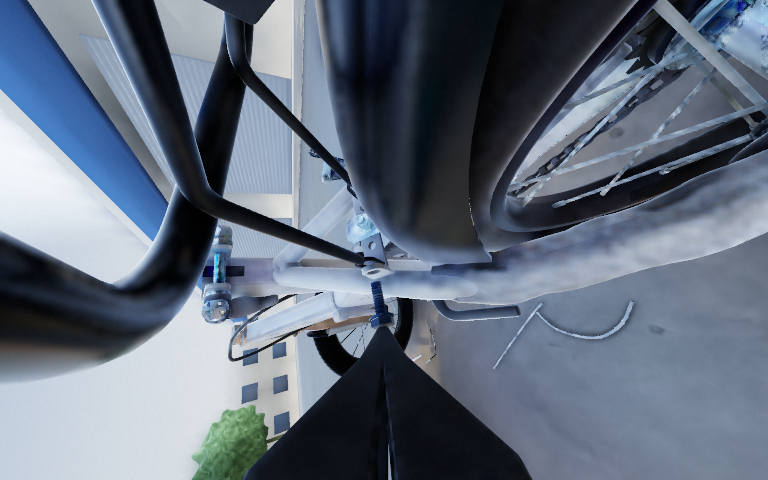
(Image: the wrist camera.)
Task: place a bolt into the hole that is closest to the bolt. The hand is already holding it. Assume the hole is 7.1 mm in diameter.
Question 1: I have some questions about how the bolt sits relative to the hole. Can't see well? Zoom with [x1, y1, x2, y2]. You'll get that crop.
[330, 230, 430, 330]
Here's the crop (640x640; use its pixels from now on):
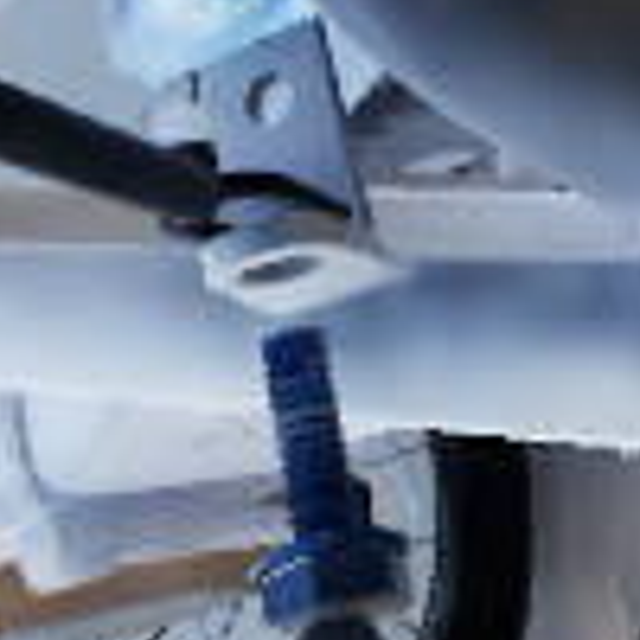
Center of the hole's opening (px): x=280, y=270
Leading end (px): x=292, y=342
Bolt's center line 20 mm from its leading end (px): x=337, y=592
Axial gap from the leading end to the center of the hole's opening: 6.3 mm
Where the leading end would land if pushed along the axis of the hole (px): x=277, y=269
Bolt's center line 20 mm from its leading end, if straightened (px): x=343, y=597
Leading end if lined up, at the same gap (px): x=295, y=342

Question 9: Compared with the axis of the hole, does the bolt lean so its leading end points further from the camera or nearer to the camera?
Further

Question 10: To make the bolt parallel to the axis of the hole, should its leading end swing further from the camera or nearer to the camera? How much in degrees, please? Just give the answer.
Nearer, 8°
